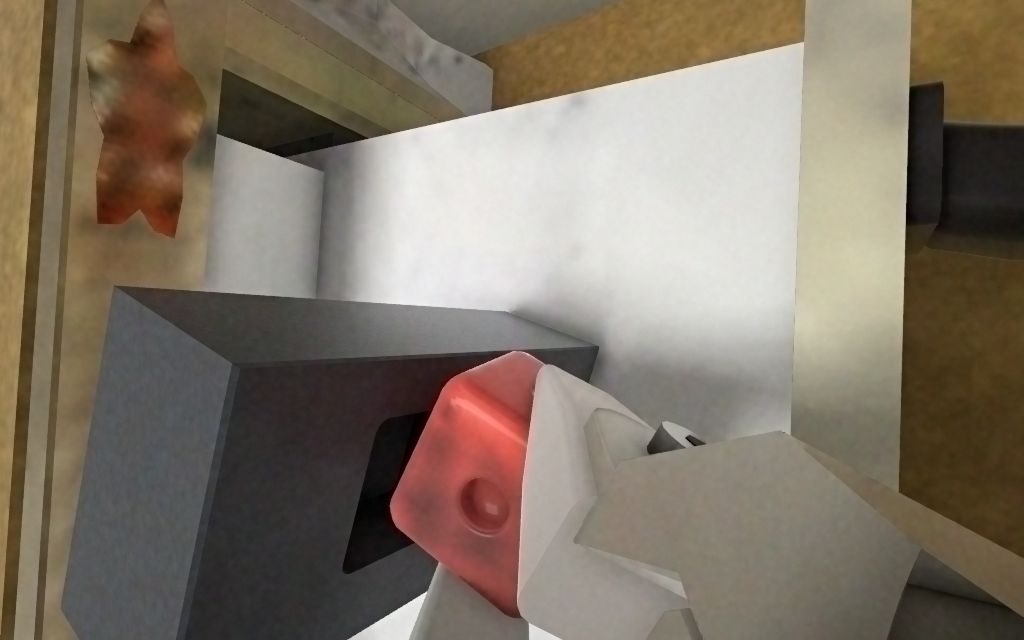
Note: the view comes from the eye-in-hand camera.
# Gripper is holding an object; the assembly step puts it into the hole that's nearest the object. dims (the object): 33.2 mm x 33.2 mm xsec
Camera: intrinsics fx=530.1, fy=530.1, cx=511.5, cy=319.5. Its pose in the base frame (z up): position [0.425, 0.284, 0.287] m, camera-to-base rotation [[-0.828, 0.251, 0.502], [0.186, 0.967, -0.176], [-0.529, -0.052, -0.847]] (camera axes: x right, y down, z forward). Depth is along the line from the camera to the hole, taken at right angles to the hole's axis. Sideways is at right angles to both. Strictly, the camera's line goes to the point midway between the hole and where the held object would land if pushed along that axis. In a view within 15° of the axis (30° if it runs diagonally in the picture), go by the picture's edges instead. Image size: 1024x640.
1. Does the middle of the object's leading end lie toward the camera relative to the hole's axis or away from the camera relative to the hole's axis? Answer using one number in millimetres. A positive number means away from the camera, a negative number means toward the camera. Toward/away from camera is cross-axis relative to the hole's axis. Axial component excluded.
-10
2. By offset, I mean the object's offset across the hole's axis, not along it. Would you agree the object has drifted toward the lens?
Yes
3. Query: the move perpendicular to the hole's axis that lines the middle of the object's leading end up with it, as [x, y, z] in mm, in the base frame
[9.0, 14.3, -2.6]
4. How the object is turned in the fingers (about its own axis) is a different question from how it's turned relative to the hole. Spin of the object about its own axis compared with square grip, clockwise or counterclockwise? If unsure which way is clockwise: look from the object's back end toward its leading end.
counterclockwise
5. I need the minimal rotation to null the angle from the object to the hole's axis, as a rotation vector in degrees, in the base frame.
[7, 10, 12]
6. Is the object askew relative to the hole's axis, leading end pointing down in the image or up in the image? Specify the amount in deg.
up, 5°
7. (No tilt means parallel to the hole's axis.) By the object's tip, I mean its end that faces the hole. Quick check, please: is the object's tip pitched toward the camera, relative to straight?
Yes
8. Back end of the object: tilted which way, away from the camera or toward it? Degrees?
Away from the camera, 16°
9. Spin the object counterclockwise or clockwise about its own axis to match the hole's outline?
clockwise
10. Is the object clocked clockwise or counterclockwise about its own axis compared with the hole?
counterclockwise
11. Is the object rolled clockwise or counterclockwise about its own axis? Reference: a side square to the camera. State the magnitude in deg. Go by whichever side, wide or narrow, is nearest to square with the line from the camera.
counterclockwise, 30°
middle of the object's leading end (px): [454, 423]
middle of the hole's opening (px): [419, 480]
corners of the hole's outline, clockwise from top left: [379, 419], [484, 400], [449, 526], [339, 579]
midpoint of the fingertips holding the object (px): [531, 464]
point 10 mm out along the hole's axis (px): [452, 502]
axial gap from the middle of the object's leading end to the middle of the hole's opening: 6 mm
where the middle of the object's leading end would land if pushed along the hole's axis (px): [431, 410]
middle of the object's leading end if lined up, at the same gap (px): [440, 494]
